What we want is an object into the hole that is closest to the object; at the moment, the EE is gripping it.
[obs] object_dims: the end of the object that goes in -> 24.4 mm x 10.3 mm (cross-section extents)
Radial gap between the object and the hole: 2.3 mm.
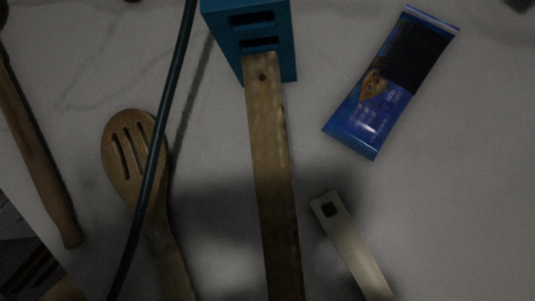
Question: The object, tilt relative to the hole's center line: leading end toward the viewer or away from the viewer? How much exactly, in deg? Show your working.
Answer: If it were straight, the object would be seen about 60° from end-on
It's seen about 58° from end-on
Its rear end leans 60 - 58 = 2° toward the viewer, so its leading end points away from the viewer
Answer: Away, 2 degrees
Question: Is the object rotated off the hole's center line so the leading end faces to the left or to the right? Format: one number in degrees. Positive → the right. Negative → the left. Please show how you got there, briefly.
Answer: Leading end at [259, 56]
50 mm back along its center line: [267, 125]
If it were straight, that would be at [262, 126]
The difference has a component of 4.5 px to the right
At about 1.56 px/mm, that's 4.5 / 1.56 = 2.9 mm
Its rear end leans asin(2.9 / 50) = 3° that way, so its leading end points to the left
Answer: -3
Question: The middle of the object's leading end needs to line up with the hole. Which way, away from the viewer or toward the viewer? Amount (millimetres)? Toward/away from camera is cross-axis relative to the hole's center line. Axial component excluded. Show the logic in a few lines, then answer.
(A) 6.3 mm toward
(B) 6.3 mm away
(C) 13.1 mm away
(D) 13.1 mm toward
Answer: Leading end at [259, 56], hole at [258, 44]
Gap along the axis ≈ 12.8 mm
Pushed straight in, it lands at [258, 39]
Its miss has a component of 5.2 px toward the viewer
Scale that way ≈ 0.83 px/mm
Offset = 5.2 / 0.83 = 6.3 mm
Answer: B
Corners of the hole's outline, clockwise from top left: [236, 41], [278, 35], [280, 47], [241, 52]
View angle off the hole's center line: 57 degrees
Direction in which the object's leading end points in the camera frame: [-0.11, -0.97, 0.22]
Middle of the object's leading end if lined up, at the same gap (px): [259, 60]
